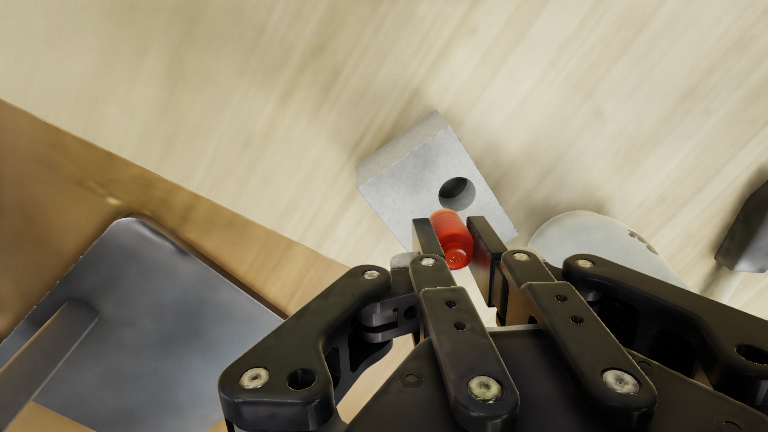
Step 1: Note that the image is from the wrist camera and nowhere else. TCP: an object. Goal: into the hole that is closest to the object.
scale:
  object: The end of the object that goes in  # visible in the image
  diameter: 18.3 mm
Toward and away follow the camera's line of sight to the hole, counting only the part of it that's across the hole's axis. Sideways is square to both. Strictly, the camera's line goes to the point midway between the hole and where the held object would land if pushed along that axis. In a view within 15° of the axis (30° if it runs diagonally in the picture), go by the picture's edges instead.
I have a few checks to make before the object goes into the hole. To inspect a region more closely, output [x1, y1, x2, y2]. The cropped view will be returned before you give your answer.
[360, 150, 500, 290]
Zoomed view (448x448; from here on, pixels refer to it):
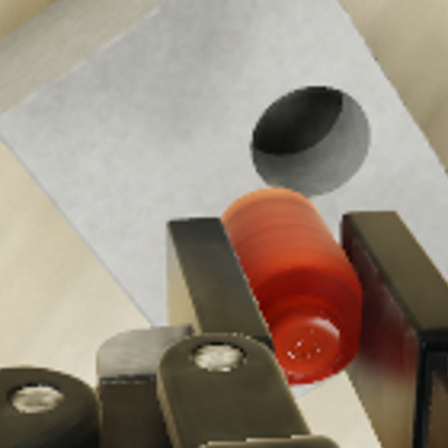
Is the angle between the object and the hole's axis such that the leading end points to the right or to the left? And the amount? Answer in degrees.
right, 3°
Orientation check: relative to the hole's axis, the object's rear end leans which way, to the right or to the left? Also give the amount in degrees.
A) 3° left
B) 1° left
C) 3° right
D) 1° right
A
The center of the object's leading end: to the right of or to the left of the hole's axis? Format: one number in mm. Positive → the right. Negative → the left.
-11.9
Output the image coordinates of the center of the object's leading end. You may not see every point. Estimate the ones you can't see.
(268, 235)
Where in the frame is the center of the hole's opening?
(310, 143)
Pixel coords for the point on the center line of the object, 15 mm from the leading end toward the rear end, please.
(286, 290)
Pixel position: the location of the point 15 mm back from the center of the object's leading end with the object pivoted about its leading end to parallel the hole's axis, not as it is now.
(292, 287)
